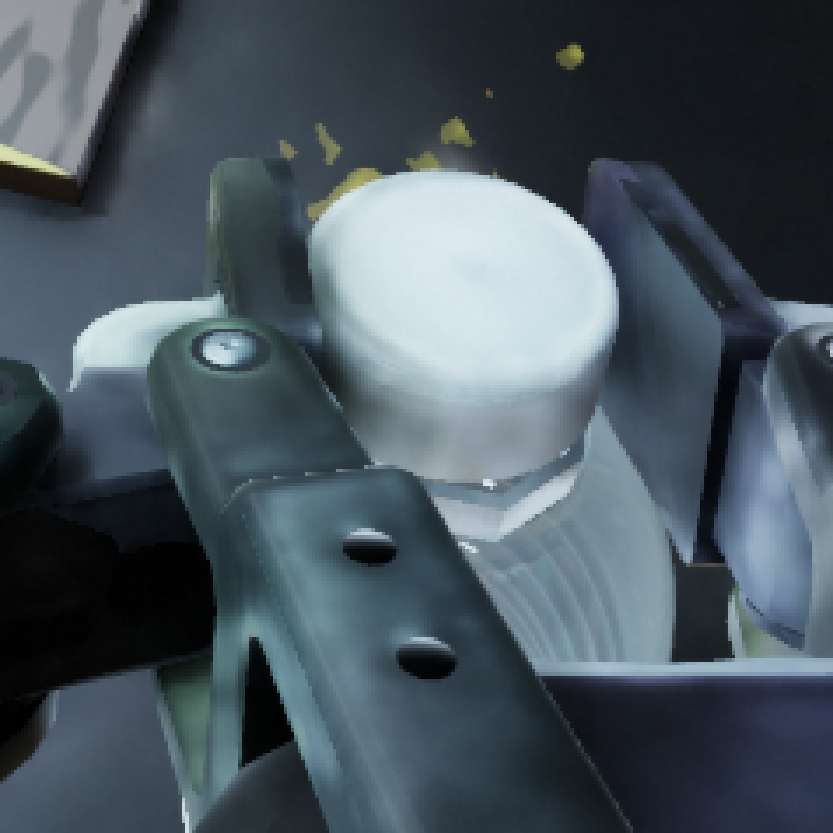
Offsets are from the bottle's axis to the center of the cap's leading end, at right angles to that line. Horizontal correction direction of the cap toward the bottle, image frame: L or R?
R
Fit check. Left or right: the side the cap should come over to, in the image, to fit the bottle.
Right
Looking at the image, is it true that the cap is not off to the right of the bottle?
Yes
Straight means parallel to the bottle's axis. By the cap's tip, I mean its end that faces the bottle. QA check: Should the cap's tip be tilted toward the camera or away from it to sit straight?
The tip should be tilted 15° away from the camera.
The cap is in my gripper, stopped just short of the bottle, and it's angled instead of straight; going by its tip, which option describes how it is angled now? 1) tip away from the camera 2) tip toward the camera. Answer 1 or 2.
2
